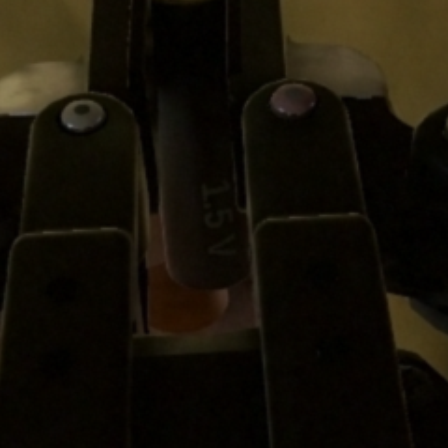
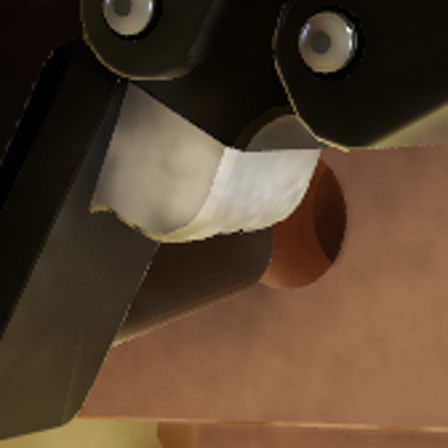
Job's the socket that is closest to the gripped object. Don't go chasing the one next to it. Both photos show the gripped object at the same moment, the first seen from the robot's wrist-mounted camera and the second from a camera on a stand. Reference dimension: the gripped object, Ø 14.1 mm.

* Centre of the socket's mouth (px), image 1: (179, 296)
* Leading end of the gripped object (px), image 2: (227, 227)
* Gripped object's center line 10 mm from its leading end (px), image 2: (173, 247)
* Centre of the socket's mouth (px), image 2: (284, 217)
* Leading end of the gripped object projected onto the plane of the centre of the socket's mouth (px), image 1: (212, 275)
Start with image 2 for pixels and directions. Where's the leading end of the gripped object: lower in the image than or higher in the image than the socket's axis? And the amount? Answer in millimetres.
1 mm lower
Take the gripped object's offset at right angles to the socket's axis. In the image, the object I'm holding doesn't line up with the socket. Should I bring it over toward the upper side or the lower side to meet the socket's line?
upper
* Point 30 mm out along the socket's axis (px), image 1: (182, 150)
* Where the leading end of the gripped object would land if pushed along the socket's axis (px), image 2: (231, 226)
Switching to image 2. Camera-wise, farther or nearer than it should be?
Farther
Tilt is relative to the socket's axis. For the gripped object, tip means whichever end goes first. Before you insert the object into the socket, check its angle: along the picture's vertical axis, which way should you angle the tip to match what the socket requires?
Down
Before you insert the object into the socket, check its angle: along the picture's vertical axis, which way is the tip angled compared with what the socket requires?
Up
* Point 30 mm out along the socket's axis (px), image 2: (111, 224)
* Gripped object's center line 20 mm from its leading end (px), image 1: (202, 165)
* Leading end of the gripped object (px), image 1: (212, 271)
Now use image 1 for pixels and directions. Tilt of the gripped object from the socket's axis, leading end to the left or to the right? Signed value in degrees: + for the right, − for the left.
6
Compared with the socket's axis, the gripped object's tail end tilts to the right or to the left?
Left
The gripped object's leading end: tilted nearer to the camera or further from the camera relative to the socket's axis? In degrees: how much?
9° nearer
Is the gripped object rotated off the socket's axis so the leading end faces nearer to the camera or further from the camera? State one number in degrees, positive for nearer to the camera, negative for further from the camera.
9
